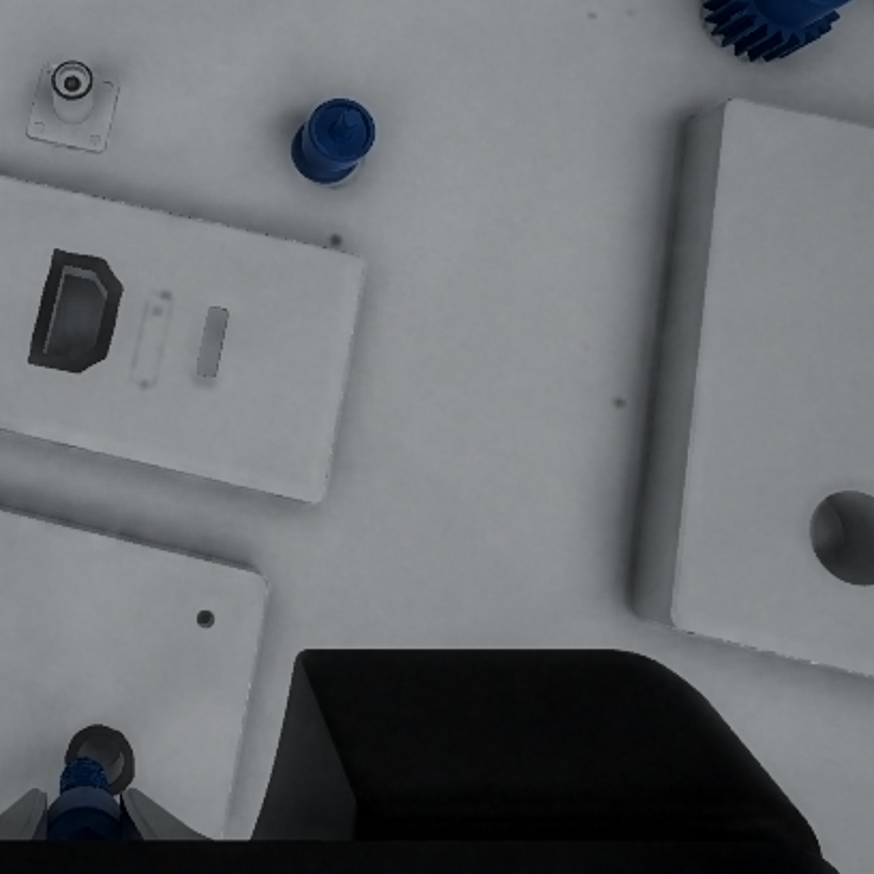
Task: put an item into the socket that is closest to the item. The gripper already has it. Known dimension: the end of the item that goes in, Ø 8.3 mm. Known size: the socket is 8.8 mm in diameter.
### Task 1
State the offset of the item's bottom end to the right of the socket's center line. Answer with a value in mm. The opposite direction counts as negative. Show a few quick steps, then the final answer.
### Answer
Leading end at [83, 781], socket at [99, 762]
Gap along the axis ≈ 9.8 mm
Pushed straight in, it lands at [83, 762]
Its miss has a component of 16.2 px left
Scale that way ≈ 5.43 px/mm
Offset = 16.2 / 5.43 = 3.0 mm
Answer: -3.0

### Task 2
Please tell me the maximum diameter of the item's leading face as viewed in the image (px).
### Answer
52

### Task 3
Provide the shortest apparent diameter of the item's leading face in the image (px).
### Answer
47

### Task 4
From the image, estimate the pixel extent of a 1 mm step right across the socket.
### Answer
5.4
